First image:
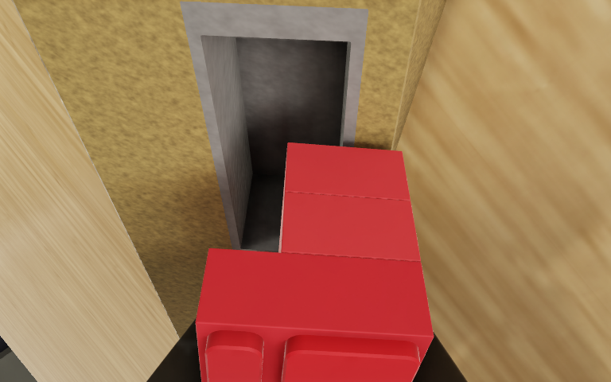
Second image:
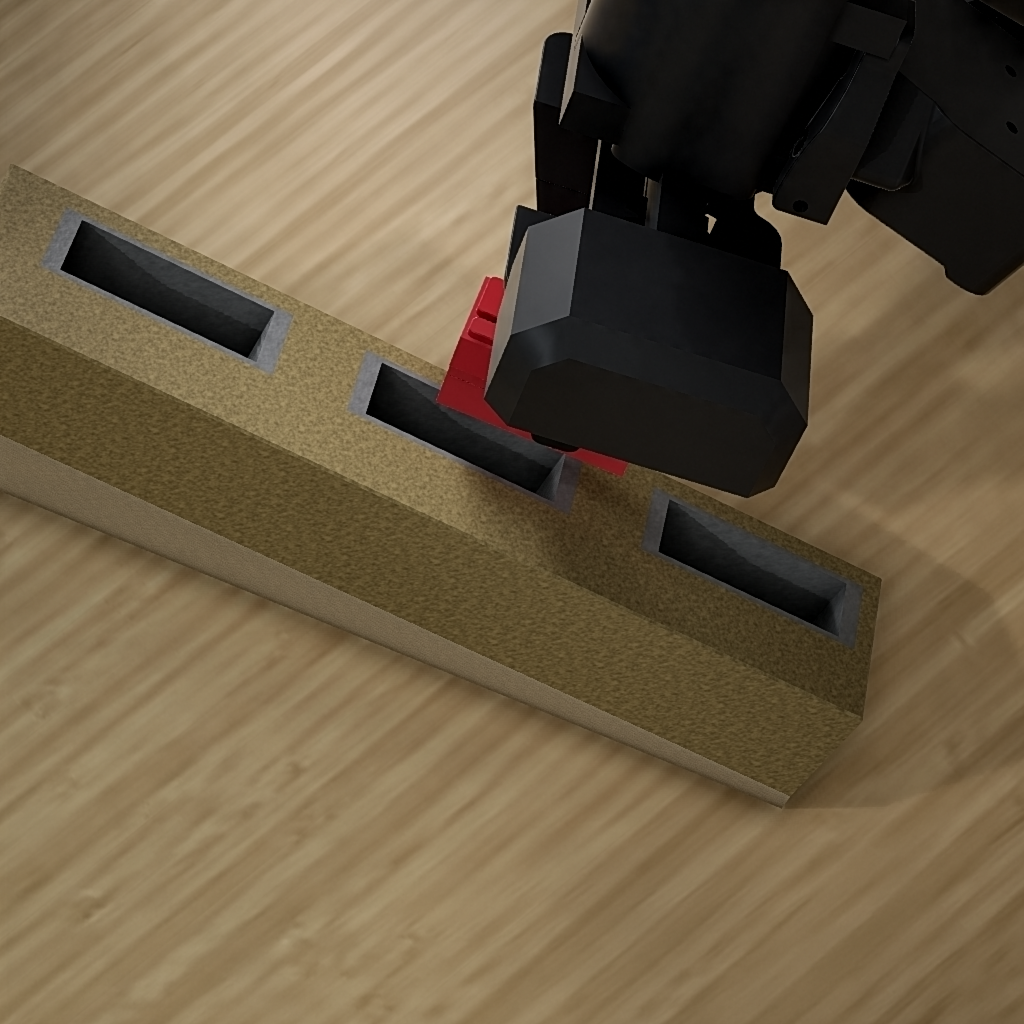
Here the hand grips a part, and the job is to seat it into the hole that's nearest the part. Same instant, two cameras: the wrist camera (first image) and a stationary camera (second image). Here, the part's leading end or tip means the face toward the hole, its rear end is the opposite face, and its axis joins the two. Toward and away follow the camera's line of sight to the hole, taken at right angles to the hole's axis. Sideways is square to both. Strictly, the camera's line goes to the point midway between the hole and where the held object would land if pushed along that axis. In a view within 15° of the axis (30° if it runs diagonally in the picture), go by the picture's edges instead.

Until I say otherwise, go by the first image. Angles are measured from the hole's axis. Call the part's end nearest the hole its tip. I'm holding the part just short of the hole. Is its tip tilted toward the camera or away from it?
Away from the camera.

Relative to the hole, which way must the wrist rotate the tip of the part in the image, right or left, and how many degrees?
Right, 3 degrees

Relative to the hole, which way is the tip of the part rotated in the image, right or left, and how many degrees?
Left, 3 degrees

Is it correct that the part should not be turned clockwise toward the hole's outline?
Yes

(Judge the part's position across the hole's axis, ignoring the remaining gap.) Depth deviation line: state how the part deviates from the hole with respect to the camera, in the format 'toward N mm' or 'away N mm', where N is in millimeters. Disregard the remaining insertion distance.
away 13.5 mm

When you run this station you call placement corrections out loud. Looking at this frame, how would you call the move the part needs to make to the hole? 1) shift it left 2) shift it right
1

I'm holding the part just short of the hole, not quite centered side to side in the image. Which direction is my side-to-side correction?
Leftward.
